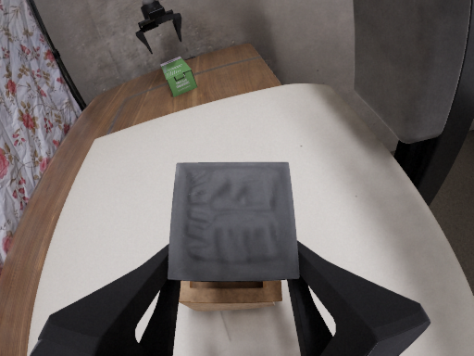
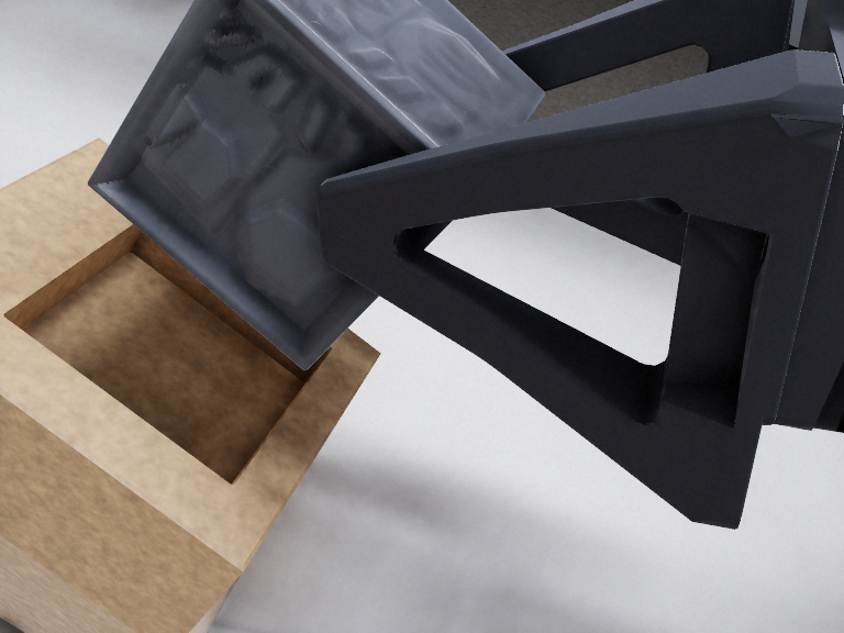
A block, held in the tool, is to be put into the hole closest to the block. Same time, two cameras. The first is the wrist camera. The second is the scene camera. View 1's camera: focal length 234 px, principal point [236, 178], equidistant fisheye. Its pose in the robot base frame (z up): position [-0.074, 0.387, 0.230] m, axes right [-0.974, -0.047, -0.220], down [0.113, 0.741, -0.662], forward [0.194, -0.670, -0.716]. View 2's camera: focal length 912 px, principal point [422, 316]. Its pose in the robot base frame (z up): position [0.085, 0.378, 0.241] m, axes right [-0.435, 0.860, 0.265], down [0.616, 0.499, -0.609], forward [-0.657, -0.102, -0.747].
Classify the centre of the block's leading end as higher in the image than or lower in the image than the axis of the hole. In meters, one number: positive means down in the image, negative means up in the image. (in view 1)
-0.0004
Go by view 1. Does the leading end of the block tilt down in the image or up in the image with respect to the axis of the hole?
up
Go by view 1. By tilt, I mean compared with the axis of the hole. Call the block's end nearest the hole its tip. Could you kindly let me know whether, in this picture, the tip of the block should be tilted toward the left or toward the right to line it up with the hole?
The tip should be tilted toward the left.
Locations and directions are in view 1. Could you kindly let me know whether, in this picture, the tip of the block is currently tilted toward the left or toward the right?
The tip is tilted toward the right.
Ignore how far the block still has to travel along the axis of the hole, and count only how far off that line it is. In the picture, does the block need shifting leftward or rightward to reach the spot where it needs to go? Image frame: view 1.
It needs shifting leftward.
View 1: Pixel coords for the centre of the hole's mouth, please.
[227, 252]
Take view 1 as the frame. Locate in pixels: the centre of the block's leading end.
[233, 240]
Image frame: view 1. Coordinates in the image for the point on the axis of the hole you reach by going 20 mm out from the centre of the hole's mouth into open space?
[228, 246]
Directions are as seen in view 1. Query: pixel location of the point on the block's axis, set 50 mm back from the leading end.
[232, 219]
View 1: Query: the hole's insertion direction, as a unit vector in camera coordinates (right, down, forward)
[-0.06, 0.50, 0.86]
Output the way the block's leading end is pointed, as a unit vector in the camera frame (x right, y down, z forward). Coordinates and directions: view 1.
[-0.01, 0.43, 0.90]
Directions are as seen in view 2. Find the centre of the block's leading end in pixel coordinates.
[261, 222]
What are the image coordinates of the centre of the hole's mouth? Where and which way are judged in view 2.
[188, 333]
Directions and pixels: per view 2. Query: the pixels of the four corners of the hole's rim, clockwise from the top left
[1, 315], [152, 210], [333, 348], [232, 485]
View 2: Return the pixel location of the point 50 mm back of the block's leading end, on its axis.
[397, 48]
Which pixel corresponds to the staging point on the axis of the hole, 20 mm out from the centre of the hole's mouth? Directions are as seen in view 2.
[226, 275]
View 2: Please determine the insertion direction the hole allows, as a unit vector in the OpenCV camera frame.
[-0.55, 0.64, 0.53]
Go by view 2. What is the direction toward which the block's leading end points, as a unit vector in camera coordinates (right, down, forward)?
[-0.59, 0.57, 0.57]
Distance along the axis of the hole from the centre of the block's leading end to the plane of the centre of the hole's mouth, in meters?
0.0349 m
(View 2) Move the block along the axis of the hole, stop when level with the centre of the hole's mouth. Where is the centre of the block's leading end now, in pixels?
[192, 327]
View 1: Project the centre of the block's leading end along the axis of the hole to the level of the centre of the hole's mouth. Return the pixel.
[231, 251]
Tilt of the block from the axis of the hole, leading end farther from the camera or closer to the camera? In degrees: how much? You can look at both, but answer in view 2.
farther, 4°
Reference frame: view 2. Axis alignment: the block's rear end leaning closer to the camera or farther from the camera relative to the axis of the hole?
closer
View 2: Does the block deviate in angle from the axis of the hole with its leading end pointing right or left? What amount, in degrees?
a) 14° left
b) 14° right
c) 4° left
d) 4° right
c
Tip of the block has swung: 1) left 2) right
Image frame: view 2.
1
